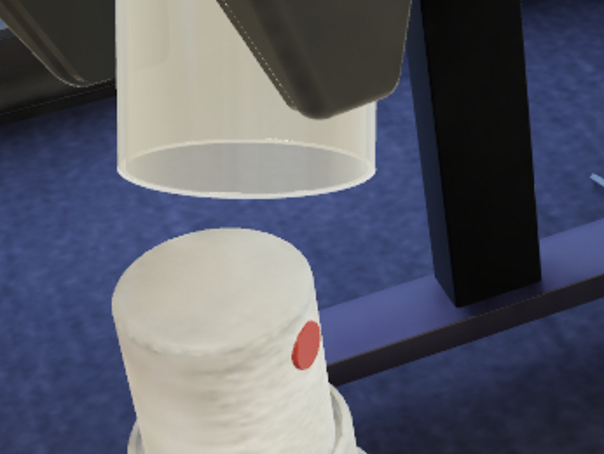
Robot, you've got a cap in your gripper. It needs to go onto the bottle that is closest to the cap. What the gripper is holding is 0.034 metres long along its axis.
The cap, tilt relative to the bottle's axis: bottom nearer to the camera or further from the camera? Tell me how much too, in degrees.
20 degrees nearer

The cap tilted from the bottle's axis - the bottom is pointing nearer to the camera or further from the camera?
nearer

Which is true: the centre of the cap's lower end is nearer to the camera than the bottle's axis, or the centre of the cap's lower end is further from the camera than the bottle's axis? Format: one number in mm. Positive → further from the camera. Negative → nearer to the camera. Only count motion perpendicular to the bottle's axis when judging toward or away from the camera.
7

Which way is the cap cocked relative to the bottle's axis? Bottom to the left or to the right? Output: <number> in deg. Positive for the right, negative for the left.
-10

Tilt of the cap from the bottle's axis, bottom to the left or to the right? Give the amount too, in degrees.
10 degrees left

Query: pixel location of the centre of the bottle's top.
[211, 283]

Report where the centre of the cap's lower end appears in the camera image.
[247, 168]

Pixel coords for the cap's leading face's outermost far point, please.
[232, 141]

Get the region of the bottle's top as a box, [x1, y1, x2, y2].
[110, 223, 311, 348]

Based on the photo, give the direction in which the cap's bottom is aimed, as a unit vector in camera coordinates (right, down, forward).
[-0.02, 0.96, 0.29]

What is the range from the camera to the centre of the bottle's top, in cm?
15.3 cm

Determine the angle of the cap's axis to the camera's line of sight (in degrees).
77

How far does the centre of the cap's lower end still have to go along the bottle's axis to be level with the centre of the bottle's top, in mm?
6 mm

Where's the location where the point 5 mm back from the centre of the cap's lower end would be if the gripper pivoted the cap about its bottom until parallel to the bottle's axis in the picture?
[238, 119]

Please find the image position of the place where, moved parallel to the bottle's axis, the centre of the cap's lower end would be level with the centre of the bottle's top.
[257, 226]

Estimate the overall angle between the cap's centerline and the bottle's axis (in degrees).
22
